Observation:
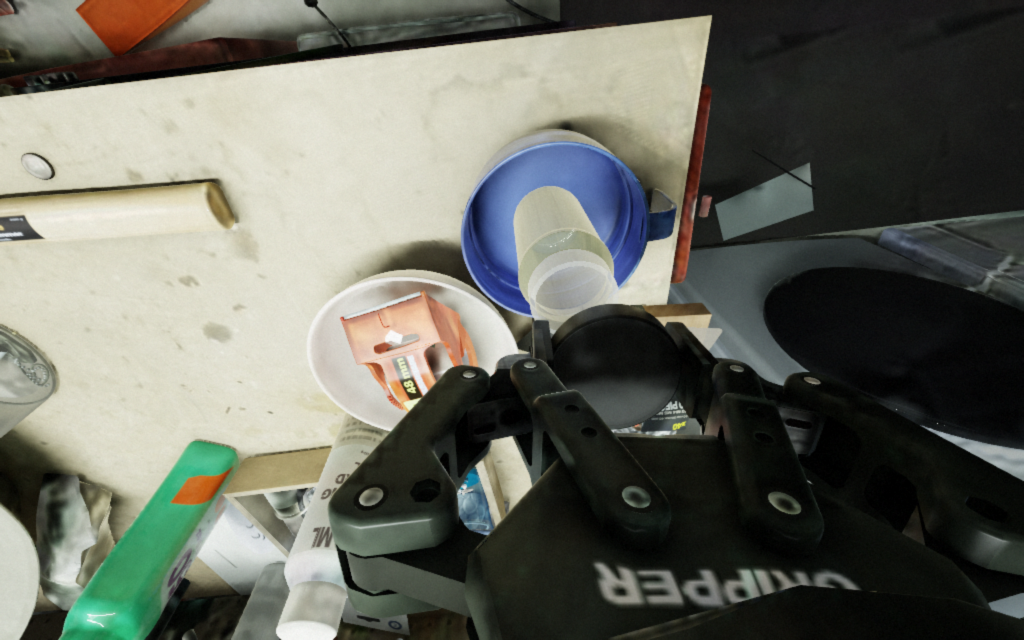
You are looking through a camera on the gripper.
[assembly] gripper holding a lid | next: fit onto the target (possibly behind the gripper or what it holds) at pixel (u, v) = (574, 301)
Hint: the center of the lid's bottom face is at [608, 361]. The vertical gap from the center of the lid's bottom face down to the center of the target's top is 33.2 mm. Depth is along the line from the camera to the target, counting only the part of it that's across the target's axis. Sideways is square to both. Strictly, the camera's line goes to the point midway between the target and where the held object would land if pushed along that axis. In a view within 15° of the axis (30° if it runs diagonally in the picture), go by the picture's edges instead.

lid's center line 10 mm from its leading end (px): [613, 375]
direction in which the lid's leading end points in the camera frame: [0.05, -0.41, 0.91]
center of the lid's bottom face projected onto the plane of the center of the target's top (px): [590, 314]
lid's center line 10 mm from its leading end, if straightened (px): [614, 379]
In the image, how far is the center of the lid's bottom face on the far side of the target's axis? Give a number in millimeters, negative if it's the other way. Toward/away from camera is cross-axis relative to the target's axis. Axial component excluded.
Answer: 10.2
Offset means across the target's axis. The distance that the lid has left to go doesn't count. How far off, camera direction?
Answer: 10.2 mm too far from the camera.
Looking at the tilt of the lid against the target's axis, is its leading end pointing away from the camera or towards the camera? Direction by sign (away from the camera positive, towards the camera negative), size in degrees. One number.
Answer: 11
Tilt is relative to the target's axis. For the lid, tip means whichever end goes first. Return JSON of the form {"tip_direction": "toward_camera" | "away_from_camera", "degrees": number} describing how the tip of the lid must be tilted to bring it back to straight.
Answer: {"tip_direction": "toward_camera", "degrees": 11}
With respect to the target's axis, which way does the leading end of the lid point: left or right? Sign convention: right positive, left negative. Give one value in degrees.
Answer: 1
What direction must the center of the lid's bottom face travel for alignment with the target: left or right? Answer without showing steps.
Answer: left
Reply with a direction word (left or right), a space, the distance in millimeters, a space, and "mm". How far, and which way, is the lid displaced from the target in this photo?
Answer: right 5.0 mm
